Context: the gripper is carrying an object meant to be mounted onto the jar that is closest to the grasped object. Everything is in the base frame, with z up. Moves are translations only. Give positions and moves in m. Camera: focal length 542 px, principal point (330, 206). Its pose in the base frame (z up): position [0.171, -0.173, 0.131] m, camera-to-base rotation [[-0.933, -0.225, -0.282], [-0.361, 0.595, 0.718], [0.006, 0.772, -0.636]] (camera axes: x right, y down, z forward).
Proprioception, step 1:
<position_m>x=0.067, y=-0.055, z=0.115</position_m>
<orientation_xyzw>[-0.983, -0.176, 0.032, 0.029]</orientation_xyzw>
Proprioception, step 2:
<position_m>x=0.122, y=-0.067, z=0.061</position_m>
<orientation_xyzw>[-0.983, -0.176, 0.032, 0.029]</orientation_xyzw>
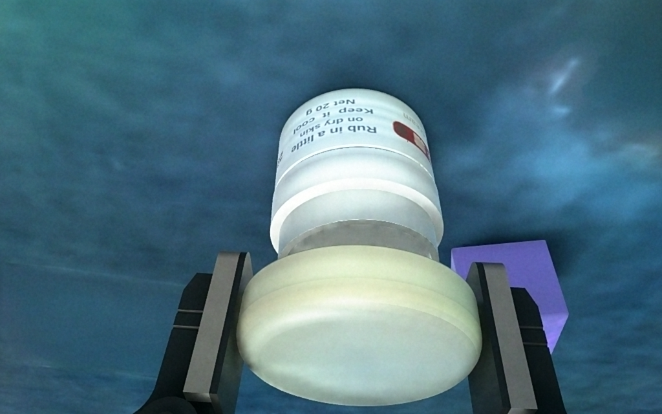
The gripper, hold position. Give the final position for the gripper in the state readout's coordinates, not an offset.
x=0.122, y=-0.067, z=0.061
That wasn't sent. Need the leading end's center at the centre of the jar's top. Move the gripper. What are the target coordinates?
x=0.118, y=-0.059, z=0.043
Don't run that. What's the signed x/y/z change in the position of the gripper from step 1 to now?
x=0.055, y=-0.012, z=-0.054
